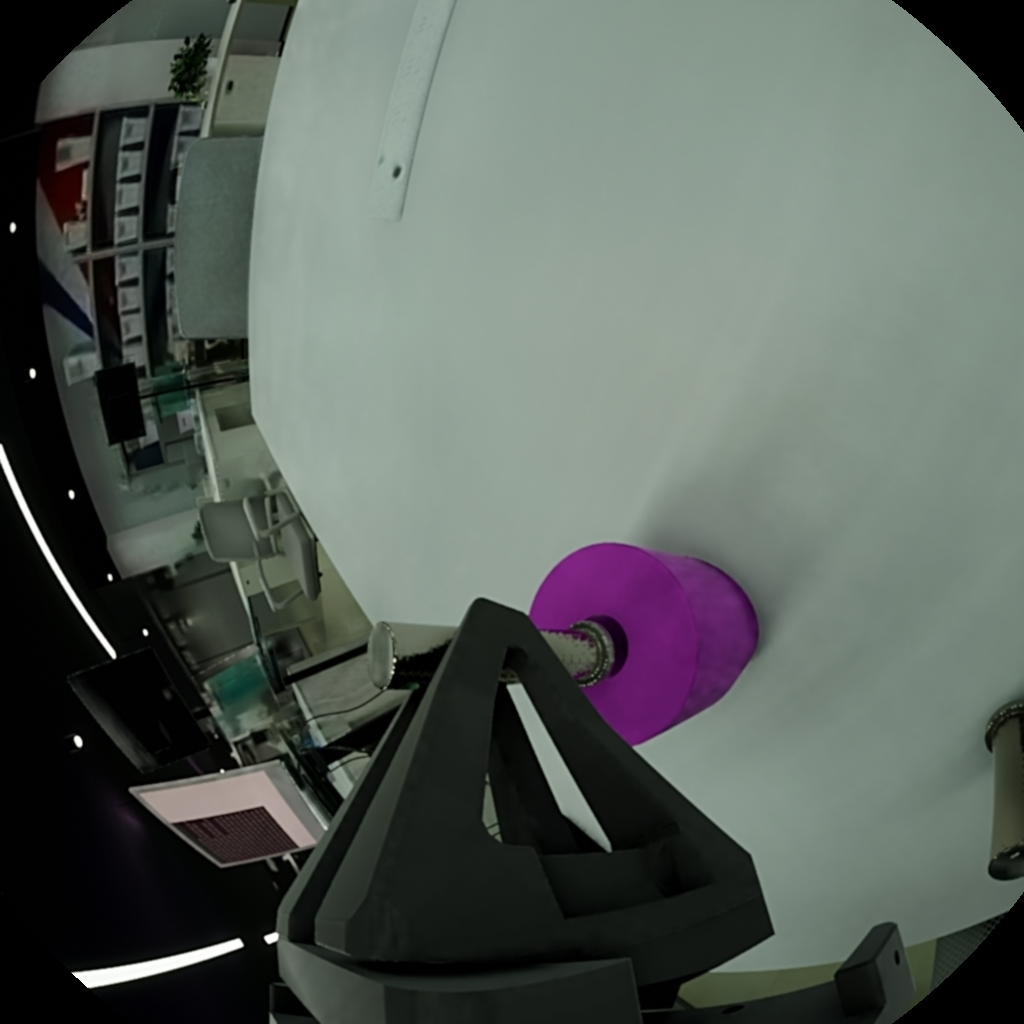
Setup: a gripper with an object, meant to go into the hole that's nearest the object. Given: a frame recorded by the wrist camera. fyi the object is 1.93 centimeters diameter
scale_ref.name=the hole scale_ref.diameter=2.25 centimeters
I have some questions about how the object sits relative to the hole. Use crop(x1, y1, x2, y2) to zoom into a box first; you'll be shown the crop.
crop(350, 440, 720, 810)
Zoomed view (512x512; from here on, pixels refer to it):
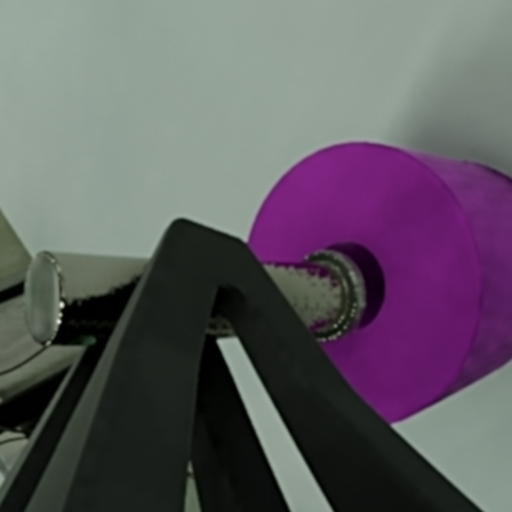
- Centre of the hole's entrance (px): (345,286)
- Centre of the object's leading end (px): (330,295)
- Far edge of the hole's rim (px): (309,291)
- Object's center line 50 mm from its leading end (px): (125,300)
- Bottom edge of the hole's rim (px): (350,332)
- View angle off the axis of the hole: 35 deg
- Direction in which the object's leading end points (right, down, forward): [0.76, 0.19, 0.62]
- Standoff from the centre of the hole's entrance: 18 mm
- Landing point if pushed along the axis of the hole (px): (374,289)
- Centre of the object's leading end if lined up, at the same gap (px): (299,292)

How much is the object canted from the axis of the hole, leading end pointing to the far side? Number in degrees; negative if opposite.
-3

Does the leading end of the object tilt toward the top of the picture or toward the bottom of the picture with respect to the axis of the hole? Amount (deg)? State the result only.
Down, 3 deg

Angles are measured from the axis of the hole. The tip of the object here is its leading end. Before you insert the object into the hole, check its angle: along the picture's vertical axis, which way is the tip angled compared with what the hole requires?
Down

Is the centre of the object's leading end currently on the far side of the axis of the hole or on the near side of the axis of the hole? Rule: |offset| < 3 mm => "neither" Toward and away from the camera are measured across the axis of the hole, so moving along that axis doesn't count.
Near side

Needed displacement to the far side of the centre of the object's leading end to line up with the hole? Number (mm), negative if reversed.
8

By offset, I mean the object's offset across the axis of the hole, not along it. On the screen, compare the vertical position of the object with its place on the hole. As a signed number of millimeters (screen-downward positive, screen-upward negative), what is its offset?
+2 mm

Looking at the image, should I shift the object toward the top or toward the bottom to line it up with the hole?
Shift it toward the top of the image.
